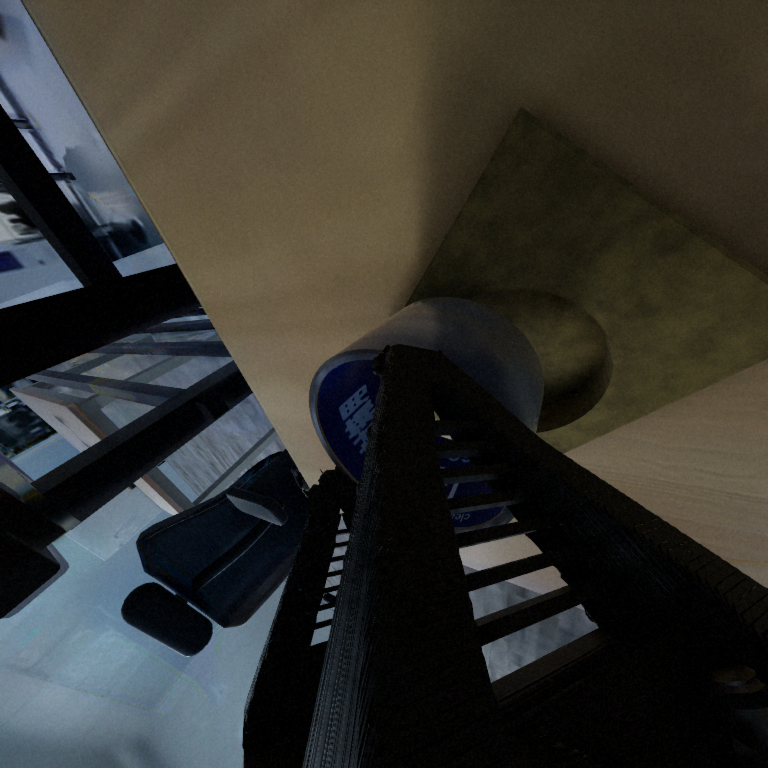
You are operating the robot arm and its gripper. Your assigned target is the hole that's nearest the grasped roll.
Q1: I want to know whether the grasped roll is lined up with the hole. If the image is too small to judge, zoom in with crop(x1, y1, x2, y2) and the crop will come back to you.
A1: crop(348, 180, 768, 600)
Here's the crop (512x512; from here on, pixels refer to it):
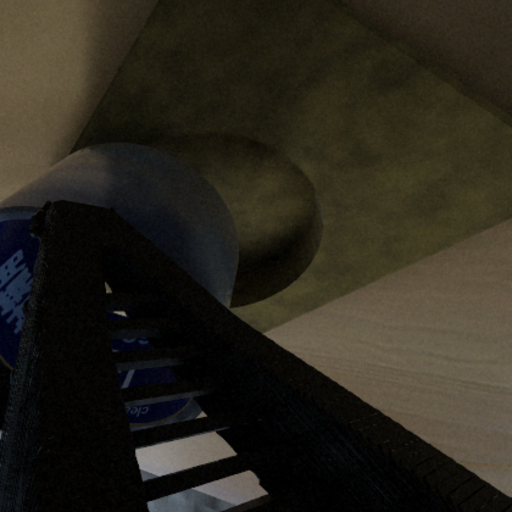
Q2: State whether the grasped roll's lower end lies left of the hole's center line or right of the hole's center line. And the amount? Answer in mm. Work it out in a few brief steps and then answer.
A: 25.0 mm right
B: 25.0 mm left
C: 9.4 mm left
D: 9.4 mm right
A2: Leading end at [121, 245], hole at [192, 233]
Gap along the axis ≈ 18.6 mm
Pushed straight in, it lands at [132, 222]
Its miss has a component of 60.6 px left
Scale that way ≈ 2.42 px/mm
Offset = 60.6 / 2.42 = 25.0 mm
So: B
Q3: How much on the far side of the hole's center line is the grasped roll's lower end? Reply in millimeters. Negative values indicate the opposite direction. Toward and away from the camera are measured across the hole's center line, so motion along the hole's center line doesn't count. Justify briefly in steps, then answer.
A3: Leading end at [121, 245], hole at [192, 233]
Gap along the axis ≈ 18.6 mm
Pushed straight in, it lands at [132, 222]
Its miss has a component of 6.8 px farther from the camera
Scale that way ≈ 1.97 px/mm
Offset = 6.8 / 1.97 = 3.5 mm
So: 3.5
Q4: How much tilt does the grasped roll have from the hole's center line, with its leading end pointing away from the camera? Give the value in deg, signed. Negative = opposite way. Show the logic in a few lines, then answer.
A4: Leading end at [121, 245]
10 mm back along its center line: [112, 258]
If it were straight, that would be at [114, 259]
The difference has a component of 0.6 px closer to the camera
At about 1.98 px/mm, that's 0.6 / 1.98 = 0.3 mm
Its back end leans asin(0.3 / 10) = 2° that way, so its leading end points farther from the camera
So: 2
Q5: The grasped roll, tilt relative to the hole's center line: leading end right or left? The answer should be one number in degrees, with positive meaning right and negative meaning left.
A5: 5
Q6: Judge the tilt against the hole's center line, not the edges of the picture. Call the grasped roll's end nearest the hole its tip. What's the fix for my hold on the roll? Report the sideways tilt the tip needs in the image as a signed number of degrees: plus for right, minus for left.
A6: -5°
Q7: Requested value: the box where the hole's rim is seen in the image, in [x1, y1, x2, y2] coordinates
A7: [96, 131, 323, 309]
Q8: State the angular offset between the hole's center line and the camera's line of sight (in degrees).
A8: 33
